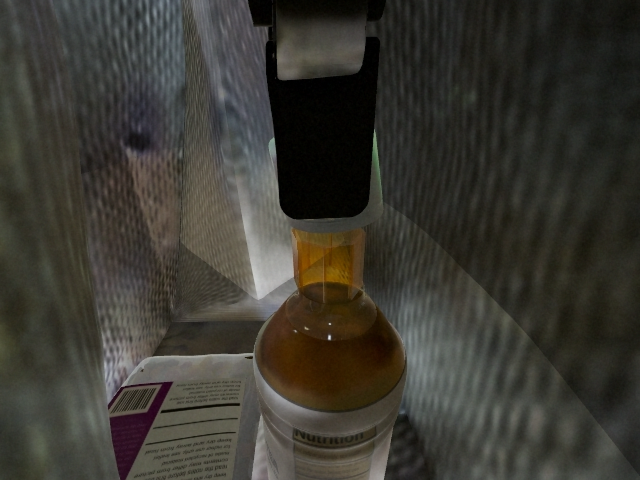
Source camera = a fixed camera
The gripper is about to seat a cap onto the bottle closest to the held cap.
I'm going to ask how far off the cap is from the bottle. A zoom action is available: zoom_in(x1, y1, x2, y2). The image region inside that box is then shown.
zoom_in(270, 150, 450, 330)
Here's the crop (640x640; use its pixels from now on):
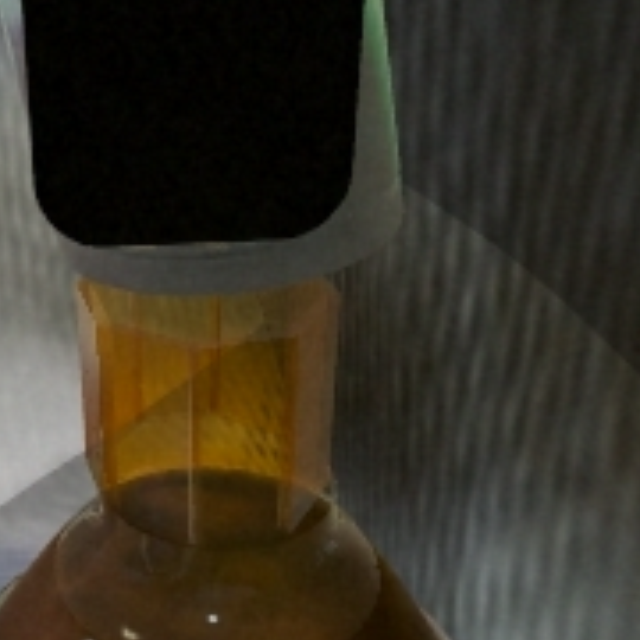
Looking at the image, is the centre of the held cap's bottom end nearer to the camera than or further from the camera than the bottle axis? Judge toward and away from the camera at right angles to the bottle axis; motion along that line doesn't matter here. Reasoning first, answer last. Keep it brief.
Lower end at [227, 222], bottle at [205, 287]
Gap along the axis ≈ 8.4 mm
Pushed straight on, it lands at [226, 305]
Its miss has a component of 18.5 px nearer to the camera
Scale that way ≈ 4.56 px/mm
Offset = 18.5 / 4.56 = 4.1 mm
Answer: nearer
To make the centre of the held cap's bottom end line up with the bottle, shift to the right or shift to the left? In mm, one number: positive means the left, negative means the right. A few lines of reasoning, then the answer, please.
Lower end at [227, 222], bottle at [205, 287]
Gap along the axis ≈ 8.4 mm
Pushed straight on, it lands at [226, 305]
Its miss has a component of 21.2 px to the right
Scale that way ≈ 10.44 px/mm
Offset = 21.2 / 10.44 = 2.0 mm
Answer: +2.0
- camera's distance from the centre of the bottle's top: 10.2 cm
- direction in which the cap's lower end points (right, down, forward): [0.14, 0.88, 0.46]
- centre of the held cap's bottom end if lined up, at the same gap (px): [205, 205]
